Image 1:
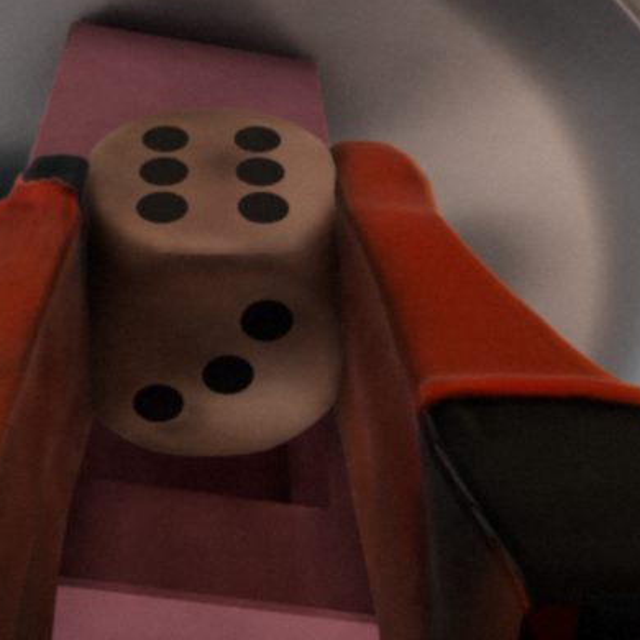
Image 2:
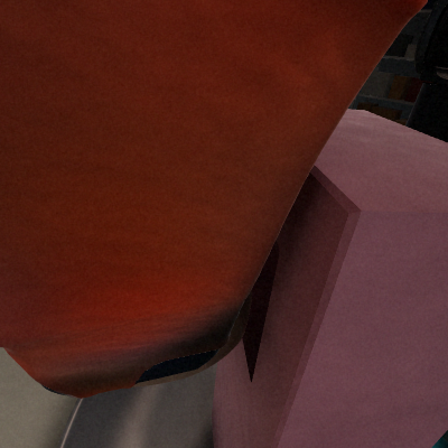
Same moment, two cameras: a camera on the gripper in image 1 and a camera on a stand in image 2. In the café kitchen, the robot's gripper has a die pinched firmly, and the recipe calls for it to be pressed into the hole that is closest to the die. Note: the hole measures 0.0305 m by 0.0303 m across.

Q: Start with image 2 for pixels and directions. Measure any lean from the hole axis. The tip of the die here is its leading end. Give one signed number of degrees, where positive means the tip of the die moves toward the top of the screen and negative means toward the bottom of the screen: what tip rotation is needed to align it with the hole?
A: -4

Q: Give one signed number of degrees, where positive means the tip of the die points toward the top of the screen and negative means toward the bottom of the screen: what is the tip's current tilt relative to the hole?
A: 4

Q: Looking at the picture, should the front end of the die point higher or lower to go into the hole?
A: lower

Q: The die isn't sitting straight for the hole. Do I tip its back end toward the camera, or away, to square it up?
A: Away

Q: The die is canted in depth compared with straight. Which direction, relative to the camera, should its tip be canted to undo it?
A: Toward the camera
